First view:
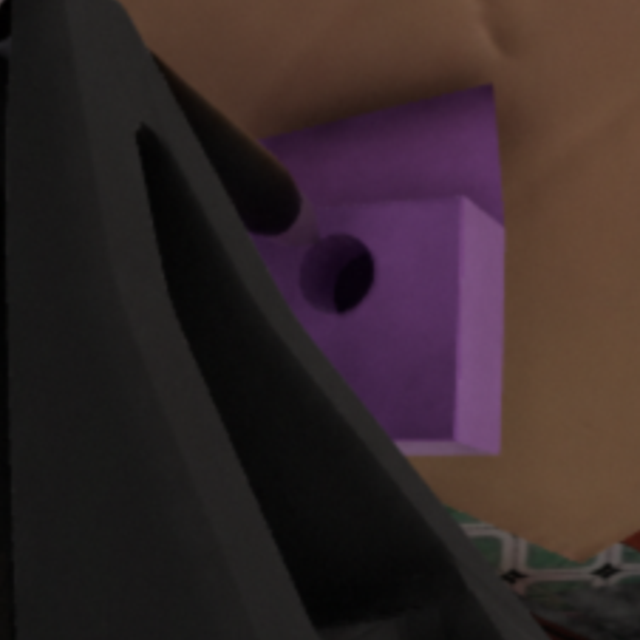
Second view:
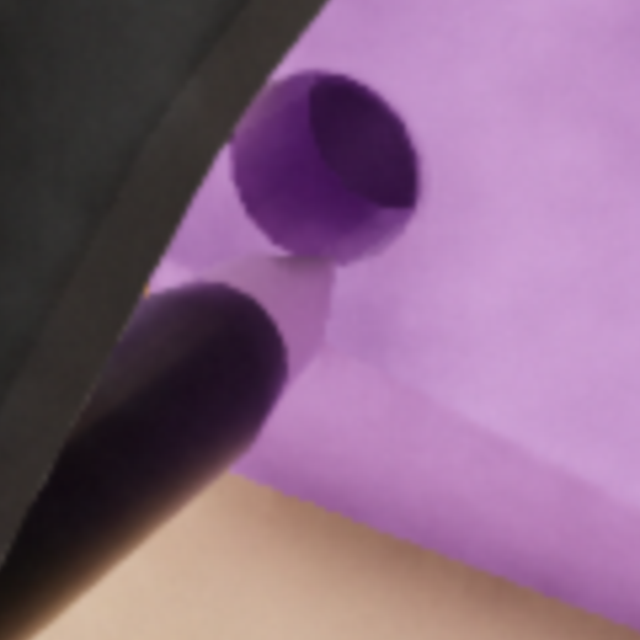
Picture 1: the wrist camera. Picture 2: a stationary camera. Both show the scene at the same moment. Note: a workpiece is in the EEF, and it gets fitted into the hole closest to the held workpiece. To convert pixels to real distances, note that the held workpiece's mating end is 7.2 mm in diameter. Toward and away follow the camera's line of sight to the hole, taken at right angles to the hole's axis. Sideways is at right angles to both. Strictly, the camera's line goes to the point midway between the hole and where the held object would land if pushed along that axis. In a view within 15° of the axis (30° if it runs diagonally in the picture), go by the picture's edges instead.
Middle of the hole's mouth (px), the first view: [336, 273]
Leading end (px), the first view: [319, 242]
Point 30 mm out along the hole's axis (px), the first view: [228, 217]
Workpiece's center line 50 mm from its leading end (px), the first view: [128, 96]
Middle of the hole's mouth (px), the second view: [324, 168]
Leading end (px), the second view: [336, 258]
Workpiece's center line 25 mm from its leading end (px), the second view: [127, 425]
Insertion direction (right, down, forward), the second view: [0.23, -0.34, 0.91]
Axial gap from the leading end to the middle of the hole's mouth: 0 mm
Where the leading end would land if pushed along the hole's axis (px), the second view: [337, 256]
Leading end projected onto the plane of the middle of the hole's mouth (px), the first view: [320, 243]
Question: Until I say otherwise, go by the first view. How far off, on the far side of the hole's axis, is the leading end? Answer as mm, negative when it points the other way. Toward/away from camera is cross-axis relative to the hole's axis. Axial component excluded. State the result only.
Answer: +4
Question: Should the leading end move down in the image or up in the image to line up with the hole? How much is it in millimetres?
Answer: Down, 3 mm
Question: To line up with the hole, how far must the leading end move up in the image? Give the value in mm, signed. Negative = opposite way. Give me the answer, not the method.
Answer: -3
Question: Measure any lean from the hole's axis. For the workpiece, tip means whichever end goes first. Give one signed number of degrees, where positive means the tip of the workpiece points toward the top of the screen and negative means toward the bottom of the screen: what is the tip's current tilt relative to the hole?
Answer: -4
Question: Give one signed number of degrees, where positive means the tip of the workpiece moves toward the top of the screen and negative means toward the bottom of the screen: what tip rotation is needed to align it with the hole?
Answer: 4
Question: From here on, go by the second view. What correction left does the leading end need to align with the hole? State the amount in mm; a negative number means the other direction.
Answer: +1
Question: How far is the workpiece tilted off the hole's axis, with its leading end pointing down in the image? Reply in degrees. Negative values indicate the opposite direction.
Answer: -3
